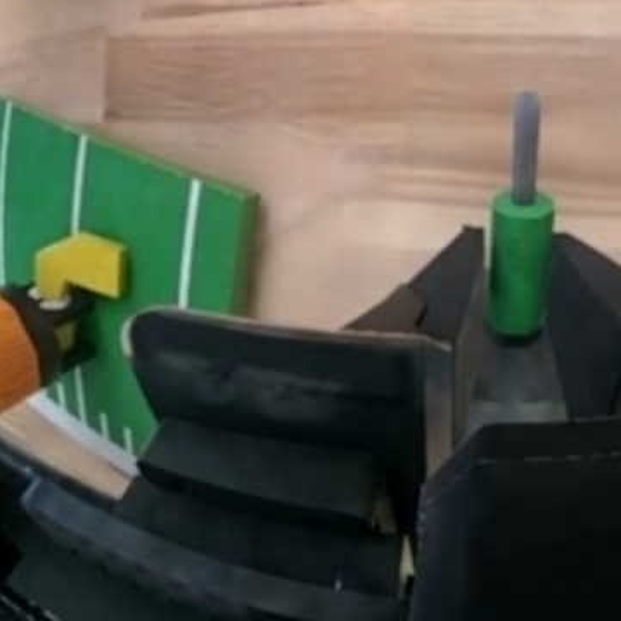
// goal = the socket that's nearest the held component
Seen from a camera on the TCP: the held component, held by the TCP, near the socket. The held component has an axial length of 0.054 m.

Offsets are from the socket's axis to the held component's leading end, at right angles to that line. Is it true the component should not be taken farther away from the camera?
No

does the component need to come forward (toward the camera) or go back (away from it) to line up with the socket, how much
back, 2.8 mm

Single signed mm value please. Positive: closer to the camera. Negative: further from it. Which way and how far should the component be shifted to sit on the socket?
-2.8

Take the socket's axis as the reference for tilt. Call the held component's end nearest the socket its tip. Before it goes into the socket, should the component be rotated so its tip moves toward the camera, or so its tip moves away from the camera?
It should be rotated so its tip moves away from the camera.

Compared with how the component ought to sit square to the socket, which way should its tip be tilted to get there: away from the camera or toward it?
Away from the camera
